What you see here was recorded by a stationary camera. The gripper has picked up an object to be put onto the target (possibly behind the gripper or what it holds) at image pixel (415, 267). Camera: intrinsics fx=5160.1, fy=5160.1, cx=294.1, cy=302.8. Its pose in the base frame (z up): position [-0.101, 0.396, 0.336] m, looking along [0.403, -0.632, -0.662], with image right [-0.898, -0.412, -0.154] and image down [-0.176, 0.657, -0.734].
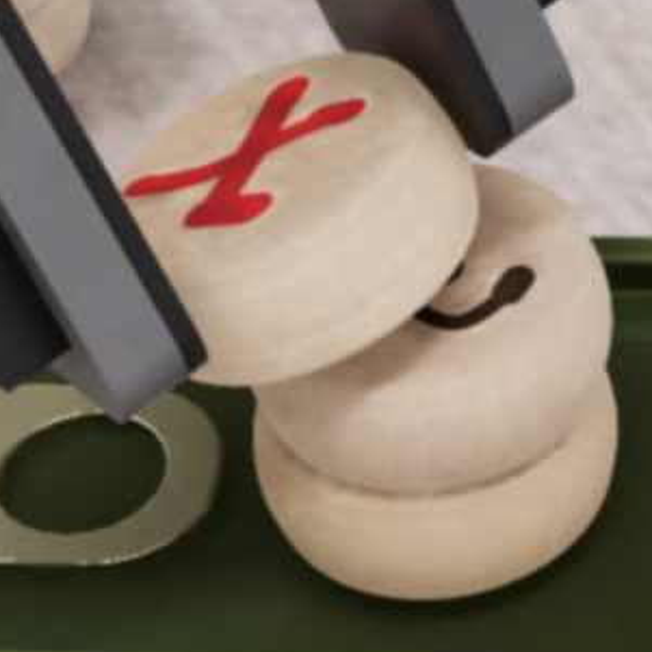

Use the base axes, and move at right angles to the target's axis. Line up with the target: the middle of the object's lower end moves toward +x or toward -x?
-x
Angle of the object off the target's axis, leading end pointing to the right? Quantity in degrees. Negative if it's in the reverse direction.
15
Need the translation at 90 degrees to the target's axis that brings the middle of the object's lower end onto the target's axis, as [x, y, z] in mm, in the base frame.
[-3.8, -5.8, 0.0]
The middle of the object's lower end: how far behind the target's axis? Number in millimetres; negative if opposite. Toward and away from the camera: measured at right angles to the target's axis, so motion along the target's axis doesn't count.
-2.9
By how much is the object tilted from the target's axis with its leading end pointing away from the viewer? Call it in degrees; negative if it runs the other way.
-10
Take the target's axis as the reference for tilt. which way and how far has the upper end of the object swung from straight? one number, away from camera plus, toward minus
+10°
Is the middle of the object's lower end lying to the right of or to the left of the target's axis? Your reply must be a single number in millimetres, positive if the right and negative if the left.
-6.2
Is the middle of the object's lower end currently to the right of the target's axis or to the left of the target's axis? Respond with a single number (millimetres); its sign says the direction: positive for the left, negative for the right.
6.2
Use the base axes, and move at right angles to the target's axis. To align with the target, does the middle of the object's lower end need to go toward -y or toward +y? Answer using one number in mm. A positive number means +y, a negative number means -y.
-5.8
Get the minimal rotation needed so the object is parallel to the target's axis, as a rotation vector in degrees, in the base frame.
[0, -18, 0]
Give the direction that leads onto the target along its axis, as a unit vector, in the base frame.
[0.00, 0.00, -1.00]
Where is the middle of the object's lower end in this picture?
(320, 276)
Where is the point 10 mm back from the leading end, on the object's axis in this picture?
(256, 158)
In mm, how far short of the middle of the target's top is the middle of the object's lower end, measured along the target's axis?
3.4 mm
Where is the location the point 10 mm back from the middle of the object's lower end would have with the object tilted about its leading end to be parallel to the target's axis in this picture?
(297, 161)
